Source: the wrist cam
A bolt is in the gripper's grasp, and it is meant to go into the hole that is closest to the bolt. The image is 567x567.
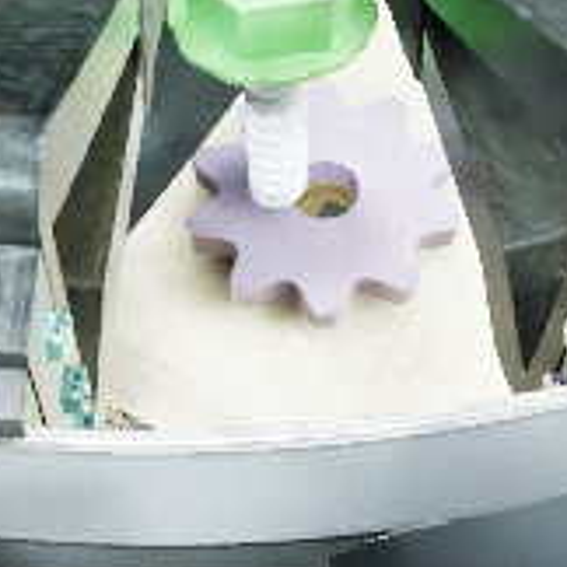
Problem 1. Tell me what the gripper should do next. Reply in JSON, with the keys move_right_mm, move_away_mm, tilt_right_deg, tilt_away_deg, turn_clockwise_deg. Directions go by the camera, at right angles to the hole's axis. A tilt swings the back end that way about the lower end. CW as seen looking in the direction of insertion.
{"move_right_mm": 9.0, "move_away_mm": 0.2, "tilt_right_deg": 0, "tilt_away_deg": -9, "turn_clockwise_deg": 0}
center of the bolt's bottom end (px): (277,187)
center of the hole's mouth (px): (324,189)
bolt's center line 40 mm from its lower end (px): (274,46)
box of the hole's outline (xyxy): [290, 160, 359, 218]
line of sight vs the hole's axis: 28°
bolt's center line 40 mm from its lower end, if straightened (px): (273,74)
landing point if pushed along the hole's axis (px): (277,190)
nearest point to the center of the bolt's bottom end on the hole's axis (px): (324,185)
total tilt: 9°
